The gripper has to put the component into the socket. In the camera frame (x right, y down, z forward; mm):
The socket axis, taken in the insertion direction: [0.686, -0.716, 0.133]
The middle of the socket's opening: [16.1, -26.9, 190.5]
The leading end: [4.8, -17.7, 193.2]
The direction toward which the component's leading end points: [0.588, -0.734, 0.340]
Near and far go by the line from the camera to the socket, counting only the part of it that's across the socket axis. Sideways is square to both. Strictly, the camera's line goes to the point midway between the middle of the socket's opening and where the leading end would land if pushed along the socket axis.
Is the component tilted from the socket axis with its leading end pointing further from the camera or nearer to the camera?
Further
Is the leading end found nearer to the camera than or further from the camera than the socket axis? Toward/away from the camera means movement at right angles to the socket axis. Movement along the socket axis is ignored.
Further
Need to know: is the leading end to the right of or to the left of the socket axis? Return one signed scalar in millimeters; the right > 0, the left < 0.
-2
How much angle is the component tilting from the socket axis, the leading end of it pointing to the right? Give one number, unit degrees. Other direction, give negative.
-4
